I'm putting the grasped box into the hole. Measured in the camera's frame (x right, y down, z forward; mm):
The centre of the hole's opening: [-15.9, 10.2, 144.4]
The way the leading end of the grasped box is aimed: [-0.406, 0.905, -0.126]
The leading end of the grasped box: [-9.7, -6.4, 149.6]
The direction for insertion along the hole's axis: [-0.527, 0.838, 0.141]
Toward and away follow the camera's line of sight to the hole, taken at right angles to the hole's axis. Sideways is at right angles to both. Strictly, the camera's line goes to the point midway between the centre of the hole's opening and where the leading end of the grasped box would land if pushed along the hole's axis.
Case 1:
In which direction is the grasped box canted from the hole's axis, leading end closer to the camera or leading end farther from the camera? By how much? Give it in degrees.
closer, 16 deg
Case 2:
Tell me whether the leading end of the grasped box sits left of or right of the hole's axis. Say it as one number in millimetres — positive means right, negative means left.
-3.0
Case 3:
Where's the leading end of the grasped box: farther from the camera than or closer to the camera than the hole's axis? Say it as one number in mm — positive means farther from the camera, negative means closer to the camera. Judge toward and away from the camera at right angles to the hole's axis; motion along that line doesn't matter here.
7.8
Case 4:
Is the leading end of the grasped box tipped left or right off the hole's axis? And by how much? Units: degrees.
right, 7 deg
